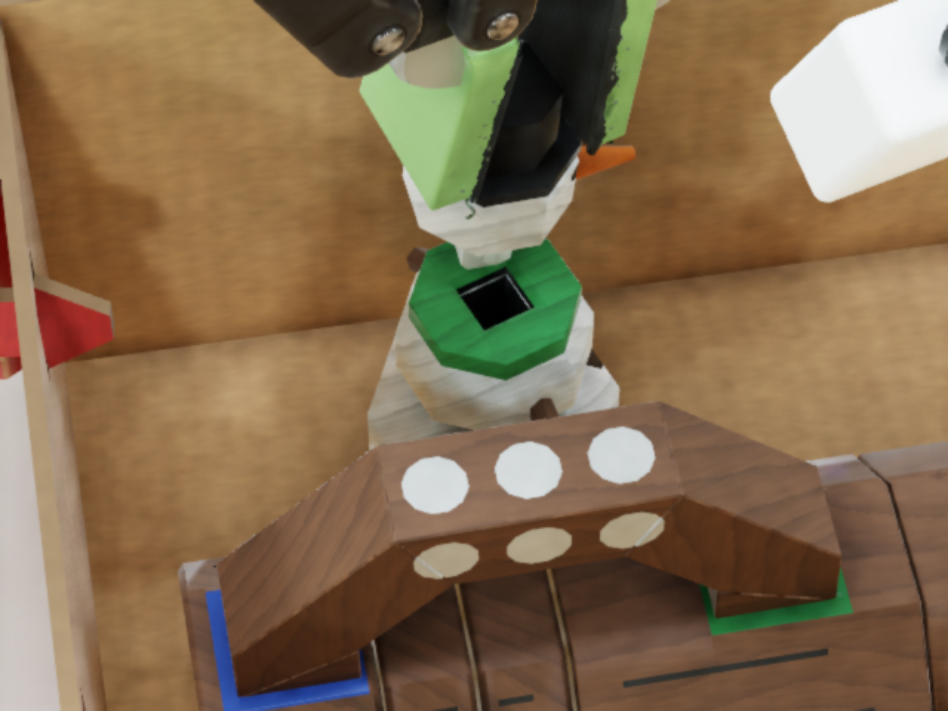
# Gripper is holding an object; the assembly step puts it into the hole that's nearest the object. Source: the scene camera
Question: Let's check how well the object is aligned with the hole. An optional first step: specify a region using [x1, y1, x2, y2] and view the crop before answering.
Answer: [360, 110, 640, 390]
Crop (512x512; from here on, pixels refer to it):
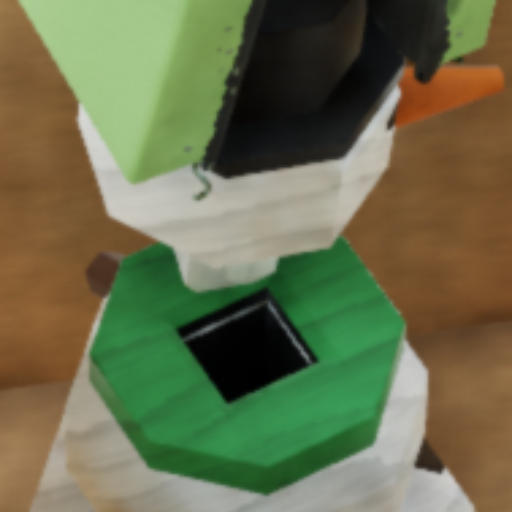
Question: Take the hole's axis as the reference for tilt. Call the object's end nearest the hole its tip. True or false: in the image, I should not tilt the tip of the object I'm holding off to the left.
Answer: True
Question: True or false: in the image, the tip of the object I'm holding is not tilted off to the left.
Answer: False
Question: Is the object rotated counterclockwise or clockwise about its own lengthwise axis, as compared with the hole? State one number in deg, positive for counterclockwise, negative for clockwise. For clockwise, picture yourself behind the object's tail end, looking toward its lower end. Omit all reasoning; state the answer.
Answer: -14
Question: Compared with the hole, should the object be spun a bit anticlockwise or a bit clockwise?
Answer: anticlockwise
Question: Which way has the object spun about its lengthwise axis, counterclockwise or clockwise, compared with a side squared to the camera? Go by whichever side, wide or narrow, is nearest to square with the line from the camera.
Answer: Counterclockwise
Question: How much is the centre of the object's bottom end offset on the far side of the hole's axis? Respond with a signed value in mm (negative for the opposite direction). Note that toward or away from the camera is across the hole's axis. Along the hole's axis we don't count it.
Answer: 7.1
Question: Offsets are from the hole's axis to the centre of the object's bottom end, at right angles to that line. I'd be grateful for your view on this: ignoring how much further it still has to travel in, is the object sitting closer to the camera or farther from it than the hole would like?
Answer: farther
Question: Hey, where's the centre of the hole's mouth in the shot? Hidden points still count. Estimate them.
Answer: (247, 336)
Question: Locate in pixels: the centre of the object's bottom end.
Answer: (216, 262)
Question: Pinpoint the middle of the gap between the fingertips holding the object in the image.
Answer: (264, 18)
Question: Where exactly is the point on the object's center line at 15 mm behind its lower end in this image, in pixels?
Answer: (230, 157)
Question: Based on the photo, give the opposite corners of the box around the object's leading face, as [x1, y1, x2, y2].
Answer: [168, 225, 264, 301]
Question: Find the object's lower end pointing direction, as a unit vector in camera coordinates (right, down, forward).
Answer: [-0.08, 0.56, 0.83]
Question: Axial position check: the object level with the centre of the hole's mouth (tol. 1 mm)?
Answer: Yes
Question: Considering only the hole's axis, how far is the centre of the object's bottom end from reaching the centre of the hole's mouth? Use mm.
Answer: 0.7 mm
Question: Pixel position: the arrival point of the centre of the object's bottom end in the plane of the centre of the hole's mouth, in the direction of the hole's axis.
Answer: (216, 267)
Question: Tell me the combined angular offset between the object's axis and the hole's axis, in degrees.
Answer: 4
